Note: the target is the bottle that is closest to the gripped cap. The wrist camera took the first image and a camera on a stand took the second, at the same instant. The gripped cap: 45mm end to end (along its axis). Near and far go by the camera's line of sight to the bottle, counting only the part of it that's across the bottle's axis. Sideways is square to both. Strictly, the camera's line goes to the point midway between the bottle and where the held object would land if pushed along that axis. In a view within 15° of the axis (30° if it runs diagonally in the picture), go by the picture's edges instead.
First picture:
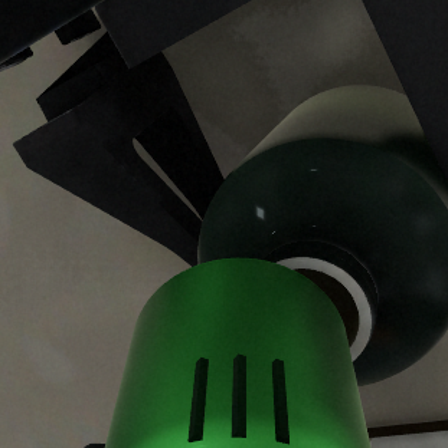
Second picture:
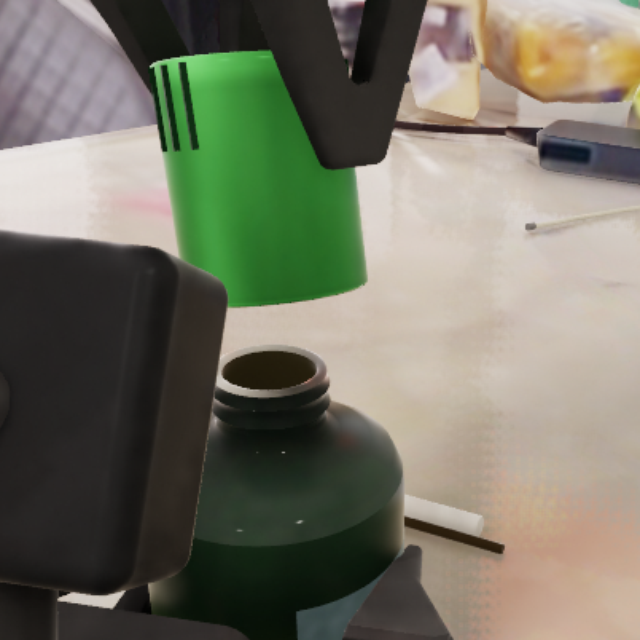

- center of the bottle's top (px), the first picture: (305, 319)
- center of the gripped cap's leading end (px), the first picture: (239, 352)
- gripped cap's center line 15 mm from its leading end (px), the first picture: (238, 407)
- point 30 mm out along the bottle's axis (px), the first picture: (272, 401)
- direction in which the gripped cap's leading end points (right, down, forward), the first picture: [0.00, -0.40, 0.91]
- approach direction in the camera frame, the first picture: [0.24, -0.31, 0.92]
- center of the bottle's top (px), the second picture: (269, 366)
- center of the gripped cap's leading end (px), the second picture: (278, 290)
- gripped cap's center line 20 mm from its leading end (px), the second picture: (265, 191)
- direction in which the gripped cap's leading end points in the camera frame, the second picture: [0.07, 0.96, 0.26]
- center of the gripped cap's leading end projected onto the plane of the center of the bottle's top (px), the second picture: (282, 382)
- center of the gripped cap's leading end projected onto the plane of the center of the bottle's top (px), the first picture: (266, 301)

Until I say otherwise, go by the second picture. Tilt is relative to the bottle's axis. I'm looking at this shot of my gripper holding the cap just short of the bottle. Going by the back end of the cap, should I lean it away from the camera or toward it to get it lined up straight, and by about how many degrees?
Toward the camera, 14°

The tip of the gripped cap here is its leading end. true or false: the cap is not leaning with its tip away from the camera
true

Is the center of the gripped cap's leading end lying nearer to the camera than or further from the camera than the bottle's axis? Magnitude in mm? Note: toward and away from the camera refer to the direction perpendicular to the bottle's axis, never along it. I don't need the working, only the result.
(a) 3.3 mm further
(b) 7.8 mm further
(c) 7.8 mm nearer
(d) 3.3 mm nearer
c

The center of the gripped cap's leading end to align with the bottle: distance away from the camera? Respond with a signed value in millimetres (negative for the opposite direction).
7.8
